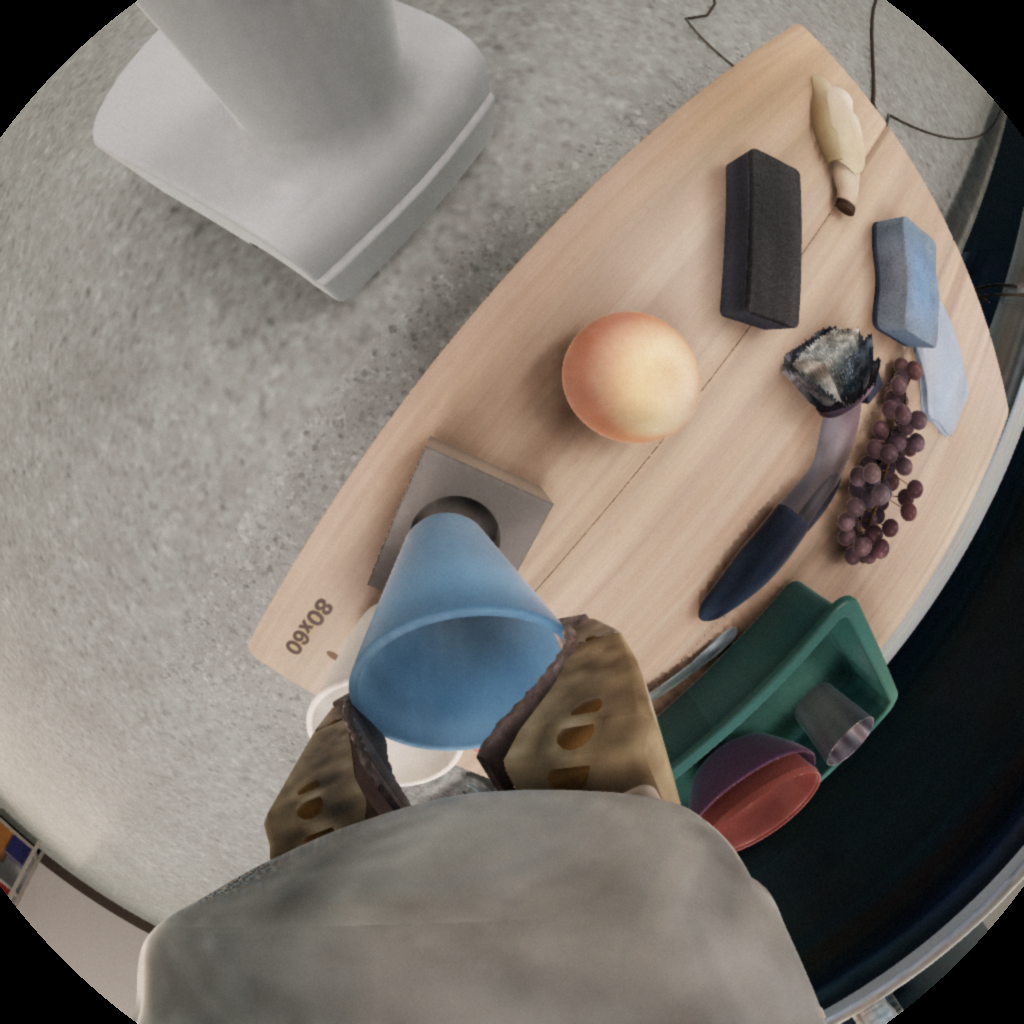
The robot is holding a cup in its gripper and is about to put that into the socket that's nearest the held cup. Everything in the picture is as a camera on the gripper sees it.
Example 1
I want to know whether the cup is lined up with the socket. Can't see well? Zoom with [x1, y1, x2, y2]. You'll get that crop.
[340, 370, 670, 700]
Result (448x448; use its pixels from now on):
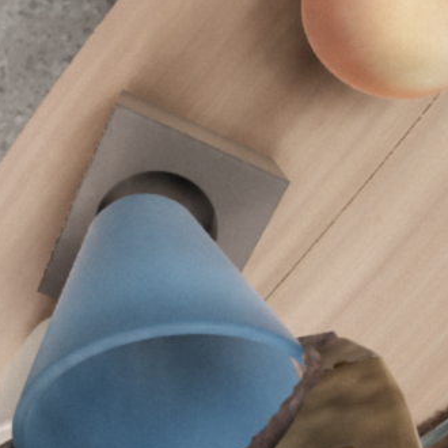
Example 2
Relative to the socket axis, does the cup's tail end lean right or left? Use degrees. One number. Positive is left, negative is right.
-6
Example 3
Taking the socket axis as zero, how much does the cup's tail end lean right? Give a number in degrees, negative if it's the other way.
6
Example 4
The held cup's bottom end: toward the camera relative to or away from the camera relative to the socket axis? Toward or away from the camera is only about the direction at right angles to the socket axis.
toward
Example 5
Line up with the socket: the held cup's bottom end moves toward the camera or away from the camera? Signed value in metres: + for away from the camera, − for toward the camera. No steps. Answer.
0.0037
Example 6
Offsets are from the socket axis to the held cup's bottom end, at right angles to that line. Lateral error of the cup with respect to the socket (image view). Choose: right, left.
Left
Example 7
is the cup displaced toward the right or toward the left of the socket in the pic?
toward the left
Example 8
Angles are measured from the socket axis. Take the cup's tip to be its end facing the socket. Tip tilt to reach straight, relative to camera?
13° away from the camera.
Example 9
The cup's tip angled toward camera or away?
toward
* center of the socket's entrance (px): (155,230)
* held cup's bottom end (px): (142,239)
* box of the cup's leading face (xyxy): [87, 191, 197, 282]
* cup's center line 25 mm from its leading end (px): (149,281)
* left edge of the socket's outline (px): (93,229)
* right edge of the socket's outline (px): (217,231)
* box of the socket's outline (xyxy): [93, 171, 217, 286]
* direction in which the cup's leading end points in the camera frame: [-0.21, -0.51, 0.84]
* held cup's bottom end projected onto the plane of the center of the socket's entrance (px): (143,222)
